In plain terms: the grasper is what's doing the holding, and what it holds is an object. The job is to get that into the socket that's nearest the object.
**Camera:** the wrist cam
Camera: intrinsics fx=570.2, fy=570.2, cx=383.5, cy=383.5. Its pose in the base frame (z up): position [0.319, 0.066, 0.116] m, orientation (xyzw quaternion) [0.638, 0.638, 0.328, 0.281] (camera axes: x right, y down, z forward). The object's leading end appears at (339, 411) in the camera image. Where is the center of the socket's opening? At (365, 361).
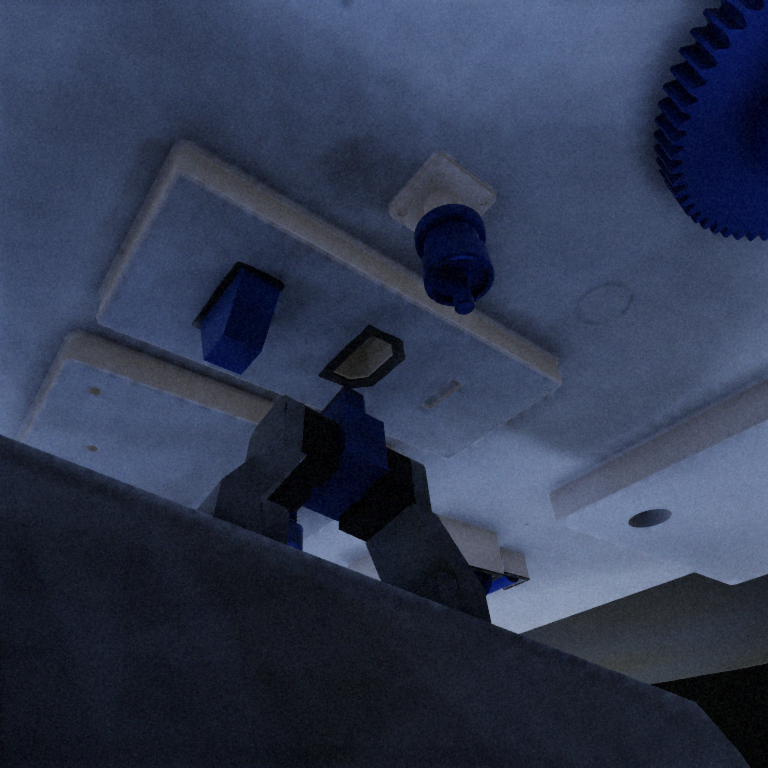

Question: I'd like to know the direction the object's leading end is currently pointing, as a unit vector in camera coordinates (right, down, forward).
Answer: [-0.07, -0.61, 0.79]
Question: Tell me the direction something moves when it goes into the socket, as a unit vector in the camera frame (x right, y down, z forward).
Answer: [-0.06, -0.78, 0.63]
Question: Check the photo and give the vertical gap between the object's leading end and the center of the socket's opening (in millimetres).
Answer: 9.9 mm
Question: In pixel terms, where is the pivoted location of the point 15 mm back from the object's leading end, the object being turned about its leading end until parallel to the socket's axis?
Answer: (340, 459)
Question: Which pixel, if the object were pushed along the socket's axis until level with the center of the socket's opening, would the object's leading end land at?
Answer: (339, 383)
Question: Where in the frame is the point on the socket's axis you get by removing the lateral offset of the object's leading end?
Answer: (367, 390)
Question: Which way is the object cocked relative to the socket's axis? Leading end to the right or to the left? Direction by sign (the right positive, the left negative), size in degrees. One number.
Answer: 0
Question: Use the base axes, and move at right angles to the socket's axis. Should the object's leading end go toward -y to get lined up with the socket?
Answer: no
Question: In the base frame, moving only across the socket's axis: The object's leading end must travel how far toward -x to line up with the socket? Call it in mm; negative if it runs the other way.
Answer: 8.7
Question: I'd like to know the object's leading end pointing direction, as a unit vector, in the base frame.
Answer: [0.23, 0.00, -0.97]
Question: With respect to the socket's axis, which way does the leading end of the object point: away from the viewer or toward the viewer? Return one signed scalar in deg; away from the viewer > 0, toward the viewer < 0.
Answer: 13
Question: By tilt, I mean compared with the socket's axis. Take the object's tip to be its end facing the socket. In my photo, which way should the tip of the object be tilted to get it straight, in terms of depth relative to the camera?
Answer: Toward the camera
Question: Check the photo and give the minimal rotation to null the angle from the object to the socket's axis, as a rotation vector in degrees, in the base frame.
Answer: [0, 13, 0]
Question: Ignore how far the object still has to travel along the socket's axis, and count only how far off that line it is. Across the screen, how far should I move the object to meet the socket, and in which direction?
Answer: 7.5 mm to the right
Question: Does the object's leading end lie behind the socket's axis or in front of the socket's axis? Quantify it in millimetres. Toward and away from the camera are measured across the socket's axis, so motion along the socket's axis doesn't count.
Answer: behind, 8.6 mm
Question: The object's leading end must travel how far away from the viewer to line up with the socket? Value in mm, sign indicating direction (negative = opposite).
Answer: -8.6
